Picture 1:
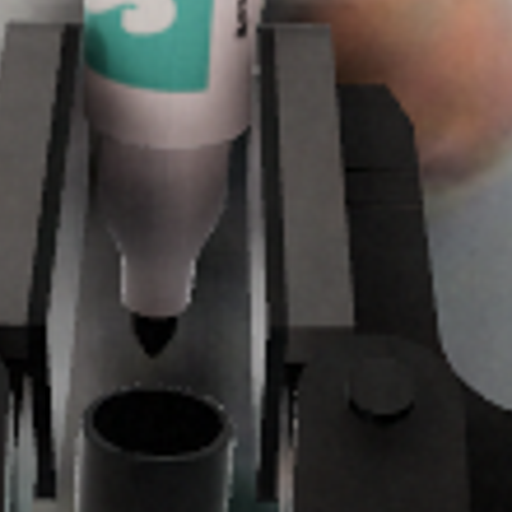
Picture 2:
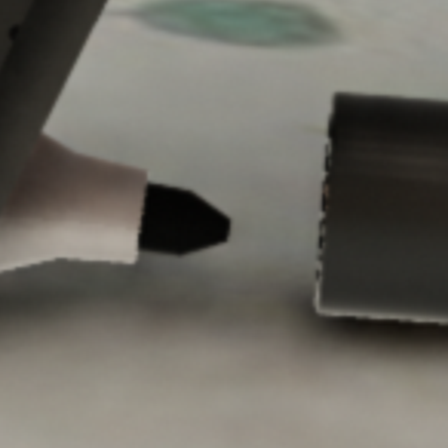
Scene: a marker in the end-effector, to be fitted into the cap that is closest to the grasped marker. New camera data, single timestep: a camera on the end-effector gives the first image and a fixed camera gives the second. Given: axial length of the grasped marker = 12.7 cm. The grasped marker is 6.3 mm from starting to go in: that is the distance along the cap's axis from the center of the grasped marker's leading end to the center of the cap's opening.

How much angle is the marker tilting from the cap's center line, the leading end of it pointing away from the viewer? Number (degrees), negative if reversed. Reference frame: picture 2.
2.4

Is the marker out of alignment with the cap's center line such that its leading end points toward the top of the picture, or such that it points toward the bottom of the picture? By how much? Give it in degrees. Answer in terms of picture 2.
4.7° down

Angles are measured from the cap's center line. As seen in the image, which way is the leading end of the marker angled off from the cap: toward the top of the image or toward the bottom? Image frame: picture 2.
bottom

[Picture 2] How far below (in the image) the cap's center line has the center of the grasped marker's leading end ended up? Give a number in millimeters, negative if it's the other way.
2.4

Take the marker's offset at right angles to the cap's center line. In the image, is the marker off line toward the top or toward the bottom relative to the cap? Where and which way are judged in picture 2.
Toward the bottom
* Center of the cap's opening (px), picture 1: (157, 421)
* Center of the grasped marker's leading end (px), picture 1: (152, 352)
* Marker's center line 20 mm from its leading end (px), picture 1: (163, 171)
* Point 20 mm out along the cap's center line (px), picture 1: (171, 234)
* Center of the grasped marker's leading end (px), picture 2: (229, 230)
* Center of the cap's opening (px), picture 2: (323, 202)
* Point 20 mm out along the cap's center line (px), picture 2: (30, 180)
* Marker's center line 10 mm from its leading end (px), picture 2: (83, 207)
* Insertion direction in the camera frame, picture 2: [1.00, 0.08, 0.05]
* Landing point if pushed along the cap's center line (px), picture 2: (321, 237)
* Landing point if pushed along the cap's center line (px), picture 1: (148, 409)

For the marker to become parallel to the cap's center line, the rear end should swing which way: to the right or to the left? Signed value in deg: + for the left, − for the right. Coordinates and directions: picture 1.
-0.7
